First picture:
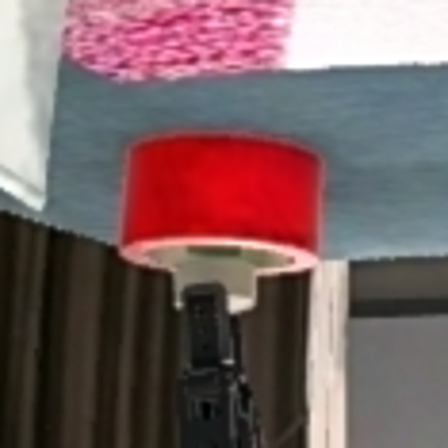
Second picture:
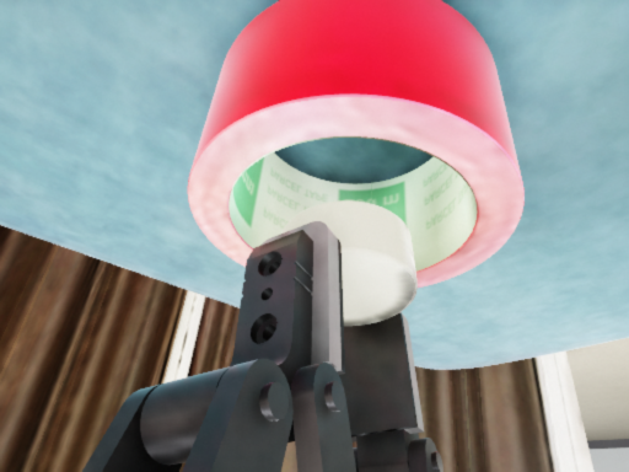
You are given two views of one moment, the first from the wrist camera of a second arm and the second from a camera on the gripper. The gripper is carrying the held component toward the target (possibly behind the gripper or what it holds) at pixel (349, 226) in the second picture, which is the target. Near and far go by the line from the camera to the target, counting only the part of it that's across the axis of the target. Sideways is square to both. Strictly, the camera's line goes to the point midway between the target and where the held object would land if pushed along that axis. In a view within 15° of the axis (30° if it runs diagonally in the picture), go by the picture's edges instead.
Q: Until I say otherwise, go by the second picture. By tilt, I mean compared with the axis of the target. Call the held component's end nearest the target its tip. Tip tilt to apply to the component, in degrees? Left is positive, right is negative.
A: -3°
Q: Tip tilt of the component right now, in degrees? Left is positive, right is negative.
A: +3°
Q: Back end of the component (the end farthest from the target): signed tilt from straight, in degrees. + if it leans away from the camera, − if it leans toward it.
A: -7°
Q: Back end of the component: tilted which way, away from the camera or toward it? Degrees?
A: Toward the camera, 7°
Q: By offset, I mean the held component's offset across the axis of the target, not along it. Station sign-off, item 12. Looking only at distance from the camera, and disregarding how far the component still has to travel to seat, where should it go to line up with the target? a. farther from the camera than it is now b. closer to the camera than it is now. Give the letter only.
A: b
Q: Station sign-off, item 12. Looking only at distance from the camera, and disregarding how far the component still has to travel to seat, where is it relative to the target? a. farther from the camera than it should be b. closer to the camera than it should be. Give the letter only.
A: a
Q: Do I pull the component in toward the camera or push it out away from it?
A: Pull it in toward the camera, 3.2 mm.
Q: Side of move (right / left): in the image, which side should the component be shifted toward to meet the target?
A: Right
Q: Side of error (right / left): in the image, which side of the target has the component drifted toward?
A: Left
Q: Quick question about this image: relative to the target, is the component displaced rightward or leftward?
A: It's displaced leftward.
